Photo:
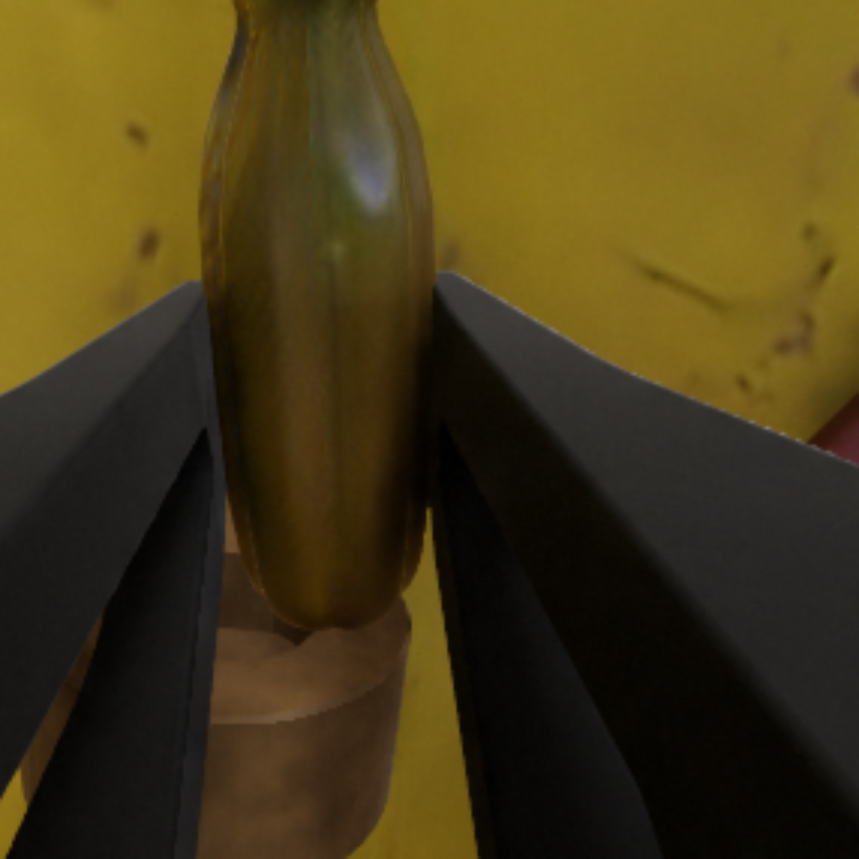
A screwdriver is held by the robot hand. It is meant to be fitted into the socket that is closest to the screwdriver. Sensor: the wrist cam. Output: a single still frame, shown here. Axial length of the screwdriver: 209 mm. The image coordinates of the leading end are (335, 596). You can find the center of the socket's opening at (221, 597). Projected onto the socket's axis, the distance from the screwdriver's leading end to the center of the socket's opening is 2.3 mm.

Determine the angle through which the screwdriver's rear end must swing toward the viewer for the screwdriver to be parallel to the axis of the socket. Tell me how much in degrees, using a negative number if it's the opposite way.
-10.3

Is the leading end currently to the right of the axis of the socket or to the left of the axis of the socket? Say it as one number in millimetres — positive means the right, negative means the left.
11.9

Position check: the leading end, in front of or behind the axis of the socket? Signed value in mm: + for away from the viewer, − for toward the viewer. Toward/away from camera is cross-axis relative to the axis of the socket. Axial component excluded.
-1.9

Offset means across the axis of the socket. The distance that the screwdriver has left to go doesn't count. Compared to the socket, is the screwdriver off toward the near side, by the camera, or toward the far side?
Toward the near side, 1.9 mm.

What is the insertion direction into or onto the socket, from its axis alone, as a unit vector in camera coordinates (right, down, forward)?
[-0.09, 0.96, 0.28]

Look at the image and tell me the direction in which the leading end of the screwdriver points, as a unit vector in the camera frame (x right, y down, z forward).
[0.07, 0.90, 0.44]

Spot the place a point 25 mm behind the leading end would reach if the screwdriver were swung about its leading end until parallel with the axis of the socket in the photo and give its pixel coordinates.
(360, 365)

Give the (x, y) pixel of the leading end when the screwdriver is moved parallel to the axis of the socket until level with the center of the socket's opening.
(333, 616)
